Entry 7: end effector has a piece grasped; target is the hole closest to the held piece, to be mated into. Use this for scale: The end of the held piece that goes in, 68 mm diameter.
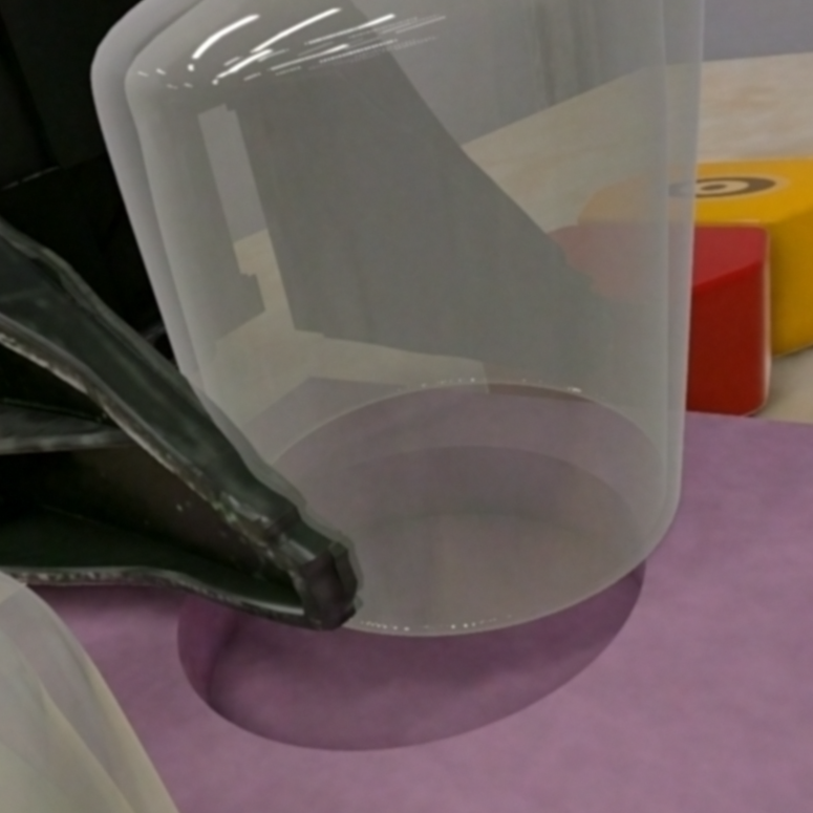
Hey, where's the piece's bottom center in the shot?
(443, 485)
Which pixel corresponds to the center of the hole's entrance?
(395, 567)
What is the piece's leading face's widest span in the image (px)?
445
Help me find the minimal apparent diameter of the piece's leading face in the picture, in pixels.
252
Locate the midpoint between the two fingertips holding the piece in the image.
(477, 385)
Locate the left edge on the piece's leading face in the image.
(236, 526)
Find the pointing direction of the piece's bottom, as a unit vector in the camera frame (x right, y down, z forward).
[0.22, 0.80, 0.56]
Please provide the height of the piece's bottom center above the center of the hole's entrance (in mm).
4.0
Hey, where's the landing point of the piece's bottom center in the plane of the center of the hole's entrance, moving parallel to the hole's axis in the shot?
(448, 505)
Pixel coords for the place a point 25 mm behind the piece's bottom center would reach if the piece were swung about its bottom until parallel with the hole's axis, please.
(408, 340)
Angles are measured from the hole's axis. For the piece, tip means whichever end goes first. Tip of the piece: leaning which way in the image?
Left
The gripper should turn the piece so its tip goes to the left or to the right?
So the tip goes to the right.
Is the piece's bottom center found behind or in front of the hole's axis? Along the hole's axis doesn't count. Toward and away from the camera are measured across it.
Behind
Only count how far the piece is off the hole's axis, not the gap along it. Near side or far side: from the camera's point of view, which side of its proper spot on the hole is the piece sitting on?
Far side
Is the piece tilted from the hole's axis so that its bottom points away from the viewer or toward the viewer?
Away
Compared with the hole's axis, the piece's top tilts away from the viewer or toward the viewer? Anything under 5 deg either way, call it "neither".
neither
